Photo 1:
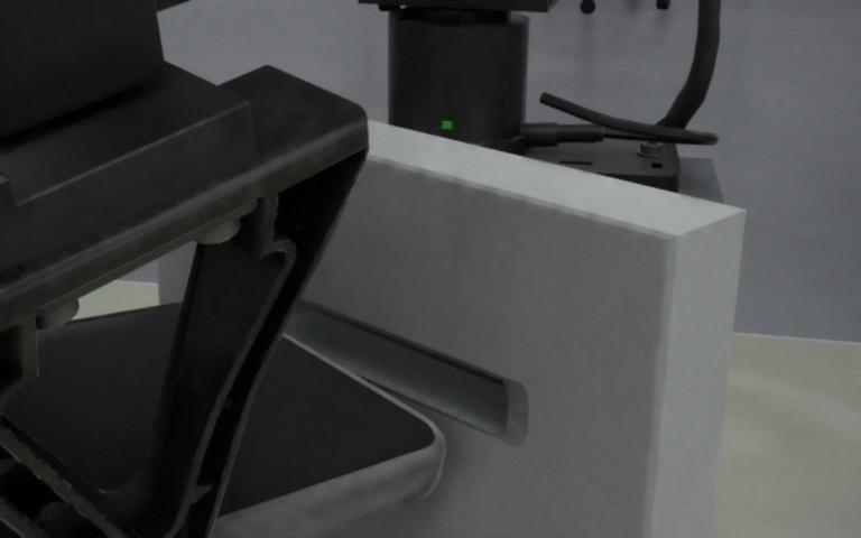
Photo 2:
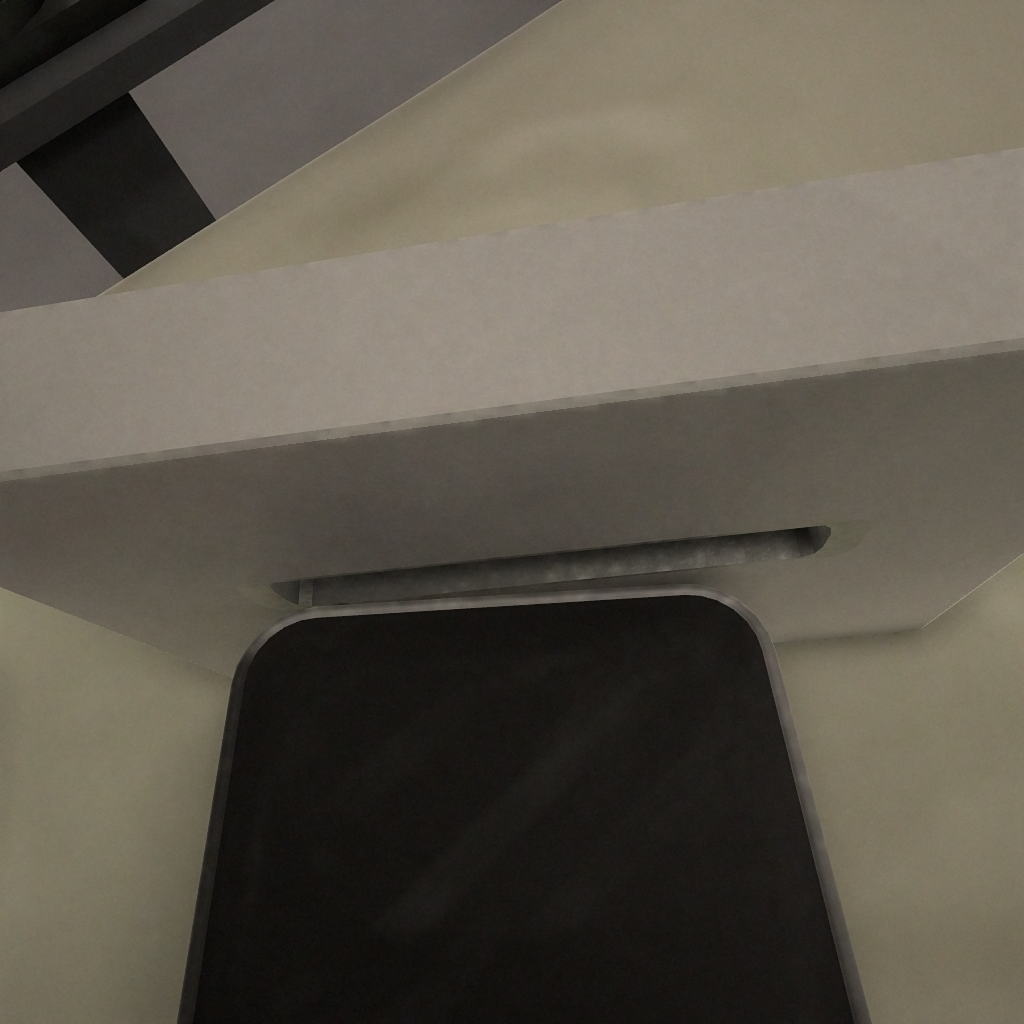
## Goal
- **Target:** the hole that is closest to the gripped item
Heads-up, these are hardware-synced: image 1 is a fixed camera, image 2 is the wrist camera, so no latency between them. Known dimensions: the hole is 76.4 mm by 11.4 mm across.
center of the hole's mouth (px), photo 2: (541, 569)
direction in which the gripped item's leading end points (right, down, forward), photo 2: [-0.05, -0.85, 0.53]
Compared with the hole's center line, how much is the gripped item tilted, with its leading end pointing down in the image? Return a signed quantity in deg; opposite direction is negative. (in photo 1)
5
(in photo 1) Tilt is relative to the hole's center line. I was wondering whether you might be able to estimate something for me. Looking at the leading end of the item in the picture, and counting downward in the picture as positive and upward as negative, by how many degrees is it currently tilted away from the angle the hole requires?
+5°
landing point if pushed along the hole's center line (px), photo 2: (500, 593)
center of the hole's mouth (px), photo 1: (362, 351)
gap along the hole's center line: 2 mm
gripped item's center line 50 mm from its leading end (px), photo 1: (128, 434)
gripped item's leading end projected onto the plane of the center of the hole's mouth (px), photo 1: (338, 379)
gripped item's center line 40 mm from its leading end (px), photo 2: (514, 906)
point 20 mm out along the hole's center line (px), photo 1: (286, 380)
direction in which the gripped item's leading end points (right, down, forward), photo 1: [0.67, -0.12, 0.74]
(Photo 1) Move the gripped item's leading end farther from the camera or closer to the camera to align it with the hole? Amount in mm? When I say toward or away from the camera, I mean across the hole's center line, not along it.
closer, 11 mm
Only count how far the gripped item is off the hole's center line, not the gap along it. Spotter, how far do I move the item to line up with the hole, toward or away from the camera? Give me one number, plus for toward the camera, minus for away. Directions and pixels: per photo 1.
+11 mm
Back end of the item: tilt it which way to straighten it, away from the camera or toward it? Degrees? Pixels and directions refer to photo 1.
Away from the camera, 5°
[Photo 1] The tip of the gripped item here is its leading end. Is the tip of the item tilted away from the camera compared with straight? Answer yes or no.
yes
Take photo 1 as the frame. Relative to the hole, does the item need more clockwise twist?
No.
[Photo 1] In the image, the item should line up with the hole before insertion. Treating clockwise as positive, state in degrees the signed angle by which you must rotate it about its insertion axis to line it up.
-7°
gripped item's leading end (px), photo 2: (501, 603)
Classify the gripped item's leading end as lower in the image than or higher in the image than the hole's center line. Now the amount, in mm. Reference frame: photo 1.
lower, 4 mm
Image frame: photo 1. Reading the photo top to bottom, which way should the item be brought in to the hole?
Toward the top
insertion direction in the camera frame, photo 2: [-0.05, -0.91, 0.42]
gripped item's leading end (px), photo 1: (332, 381)
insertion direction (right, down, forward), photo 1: [0.69, -0.23, 0.69]
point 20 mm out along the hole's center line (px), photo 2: (551, 717)
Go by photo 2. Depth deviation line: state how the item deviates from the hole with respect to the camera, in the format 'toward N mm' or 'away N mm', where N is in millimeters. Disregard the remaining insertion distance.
away 10 mm
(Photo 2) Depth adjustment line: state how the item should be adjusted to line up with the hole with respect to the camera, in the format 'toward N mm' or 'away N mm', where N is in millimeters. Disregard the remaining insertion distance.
toward 10 mm
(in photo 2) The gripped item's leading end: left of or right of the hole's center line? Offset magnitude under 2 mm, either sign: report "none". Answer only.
left
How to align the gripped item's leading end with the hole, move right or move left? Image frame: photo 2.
right
